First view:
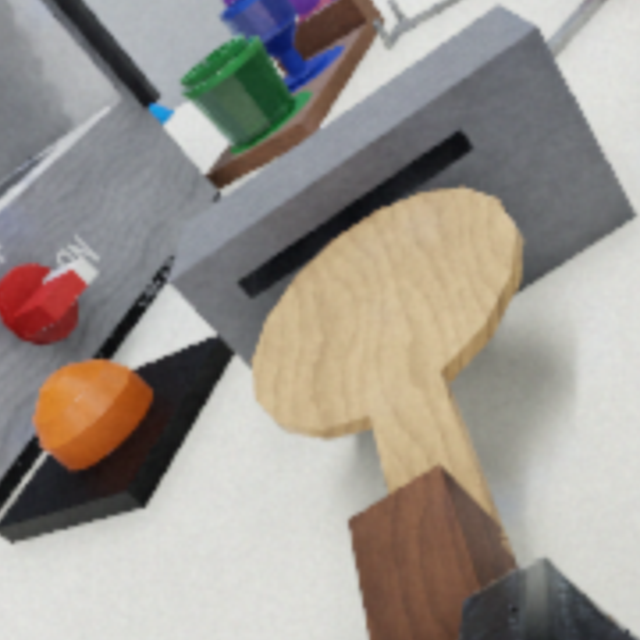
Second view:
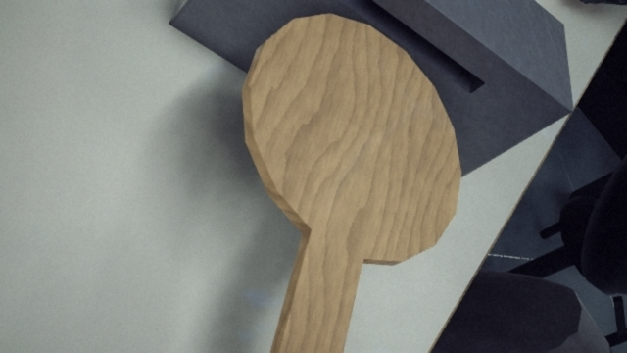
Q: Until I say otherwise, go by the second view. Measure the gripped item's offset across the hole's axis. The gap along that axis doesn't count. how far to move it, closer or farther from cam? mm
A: closer, 1.5 mm

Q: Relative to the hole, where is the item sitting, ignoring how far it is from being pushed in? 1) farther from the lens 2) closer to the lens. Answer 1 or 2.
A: 1

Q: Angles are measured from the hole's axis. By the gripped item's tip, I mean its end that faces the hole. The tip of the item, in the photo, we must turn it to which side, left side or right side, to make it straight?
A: left

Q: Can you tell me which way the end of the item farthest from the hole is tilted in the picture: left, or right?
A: Left

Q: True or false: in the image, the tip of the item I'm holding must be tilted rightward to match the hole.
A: False

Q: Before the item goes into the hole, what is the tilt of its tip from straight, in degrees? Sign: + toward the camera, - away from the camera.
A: +5.6°

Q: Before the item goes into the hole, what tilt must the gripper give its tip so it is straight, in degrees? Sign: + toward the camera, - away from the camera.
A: -5.6°

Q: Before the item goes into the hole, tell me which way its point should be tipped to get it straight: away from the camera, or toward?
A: Away

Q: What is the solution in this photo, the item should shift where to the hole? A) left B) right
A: B

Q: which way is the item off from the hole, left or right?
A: left

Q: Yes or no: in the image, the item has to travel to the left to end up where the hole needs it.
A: No
